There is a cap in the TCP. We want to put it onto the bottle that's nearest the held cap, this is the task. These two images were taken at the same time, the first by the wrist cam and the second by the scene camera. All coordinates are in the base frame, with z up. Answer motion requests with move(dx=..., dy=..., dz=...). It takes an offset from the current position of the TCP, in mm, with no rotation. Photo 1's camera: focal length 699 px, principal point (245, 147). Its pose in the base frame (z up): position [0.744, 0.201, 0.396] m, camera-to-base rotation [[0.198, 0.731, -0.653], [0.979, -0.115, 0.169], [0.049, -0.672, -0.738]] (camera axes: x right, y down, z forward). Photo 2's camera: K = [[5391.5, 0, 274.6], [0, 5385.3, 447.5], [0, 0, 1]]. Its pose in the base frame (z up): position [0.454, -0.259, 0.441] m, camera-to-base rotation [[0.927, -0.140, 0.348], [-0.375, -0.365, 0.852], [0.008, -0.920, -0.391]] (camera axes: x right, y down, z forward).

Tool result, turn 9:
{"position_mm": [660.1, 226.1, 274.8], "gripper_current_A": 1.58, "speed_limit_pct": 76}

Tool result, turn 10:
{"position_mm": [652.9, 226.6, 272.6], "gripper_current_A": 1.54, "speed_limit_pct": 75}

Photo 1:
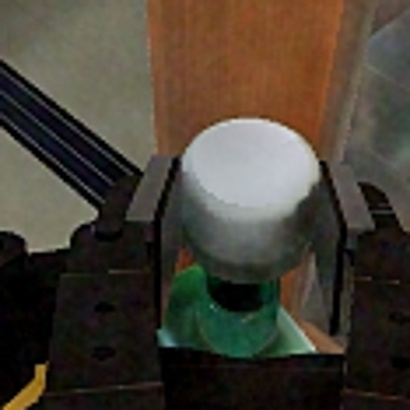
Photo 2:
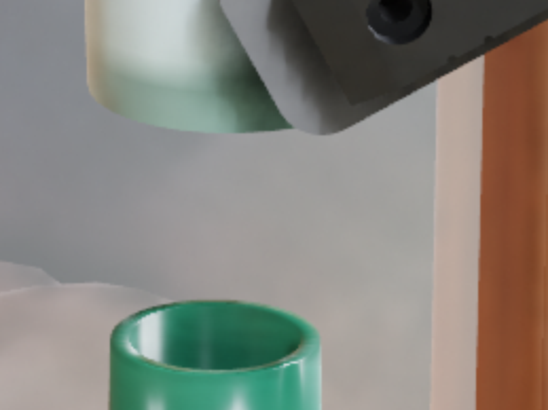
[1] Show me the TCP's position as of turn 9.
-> [660.1, 226.1, 274.8]
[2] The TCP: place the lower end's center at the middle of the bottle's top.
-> move(dx=-2.3, dy=0.3, dz=-28.4)
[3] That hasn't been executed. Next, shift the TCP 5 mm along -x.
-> move(dx=-5.0, dy=0.0, dz=0.0)
